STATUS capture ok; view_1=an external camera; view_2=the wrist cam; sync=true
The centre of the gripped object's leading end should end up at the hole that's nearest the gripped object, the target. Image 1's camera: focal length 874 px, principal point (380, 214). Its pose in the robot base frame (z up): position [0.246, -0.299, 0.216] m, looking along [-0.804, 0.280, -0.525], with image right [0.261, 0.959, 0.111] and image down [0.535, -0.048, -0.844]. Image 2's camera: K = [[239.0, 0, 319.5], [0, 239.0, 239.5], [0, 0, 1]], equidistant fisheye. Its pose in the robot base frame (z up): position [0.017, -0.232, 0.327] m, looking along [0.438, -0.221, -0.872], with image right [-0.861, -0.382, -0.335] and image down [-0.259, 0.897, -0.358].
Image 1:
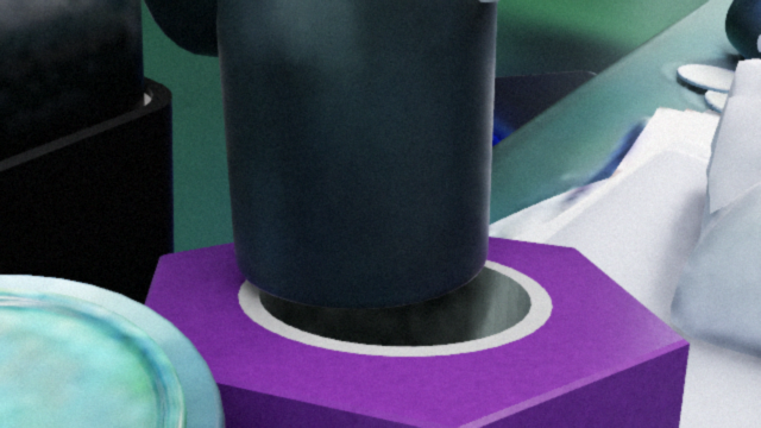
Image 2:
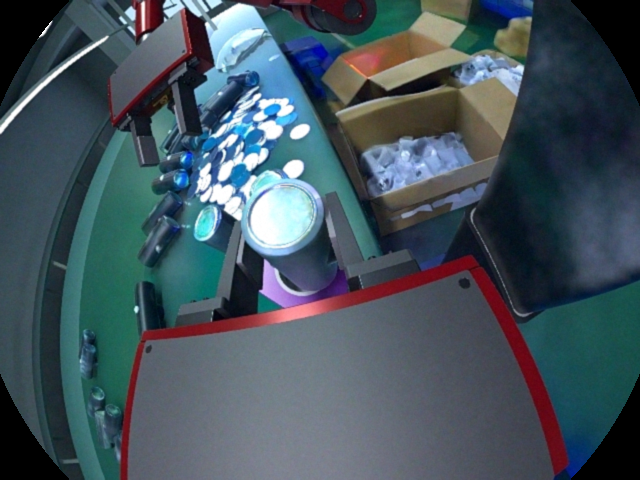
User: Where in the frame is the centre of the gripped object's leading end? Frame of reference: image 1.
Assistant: (362, 255)
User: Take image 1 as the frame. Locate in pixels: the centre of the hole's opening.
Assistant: (394, 292)
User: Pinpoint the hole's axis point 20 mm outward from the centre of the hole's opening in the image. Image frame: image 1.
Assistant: (398, 184)
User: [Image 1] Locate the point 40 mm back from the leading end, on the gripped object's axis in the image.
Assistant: (357, 44)
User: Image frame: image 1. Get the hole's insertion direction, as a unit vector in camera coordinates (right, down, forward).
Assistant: [-0.03, 0.97, 0.26]
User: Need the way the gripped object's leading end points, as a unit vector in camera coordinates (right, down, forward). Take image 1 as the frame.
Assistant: [0.01, 0.93, 0.38]
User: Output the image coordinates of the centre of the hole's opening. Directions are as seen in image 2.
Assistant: (302, 267)
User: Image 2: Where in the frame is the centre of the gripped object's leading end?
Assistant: (312, 267)
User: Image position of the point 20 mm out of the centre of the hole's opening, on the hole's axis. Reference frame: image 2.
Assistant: (299, 263)
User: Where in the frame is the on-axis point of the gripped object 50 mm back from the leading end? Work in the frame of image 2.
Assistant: (302, 250)
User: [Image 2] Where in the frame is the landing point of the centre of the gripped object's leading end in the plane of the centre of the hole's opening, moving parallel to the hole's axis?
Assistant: (313, 267)
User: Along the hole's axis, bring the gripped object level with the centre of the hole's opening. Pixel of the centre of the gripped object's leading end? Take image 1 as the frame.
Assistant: (361, 276)
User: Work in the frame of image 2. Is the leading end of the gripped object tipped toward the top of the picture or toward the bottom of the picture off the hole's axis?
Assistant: down
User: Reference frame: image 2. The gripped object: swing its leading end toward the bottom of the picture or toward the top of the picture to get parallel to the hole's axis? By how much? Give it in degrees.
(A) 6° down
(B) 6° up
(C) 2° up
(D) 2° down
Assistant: B
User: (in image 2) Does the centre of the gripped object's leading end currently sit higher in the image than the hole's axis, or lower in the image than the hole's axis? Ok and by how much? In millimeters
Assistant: lower, 0.5 mm
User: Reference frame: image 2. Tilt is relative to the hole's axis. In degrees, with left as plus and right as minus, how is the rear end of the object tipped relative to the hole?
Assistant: +4°
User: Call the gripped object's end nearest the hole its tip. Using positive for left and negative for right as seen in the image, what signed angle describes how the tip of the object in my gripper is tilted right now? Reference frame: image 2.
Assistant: -4°
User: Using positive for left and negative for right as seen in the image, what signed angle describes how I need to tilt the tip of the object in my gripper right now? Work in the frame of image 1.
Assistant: 2°
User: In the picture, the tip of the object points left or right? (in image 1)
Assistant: right
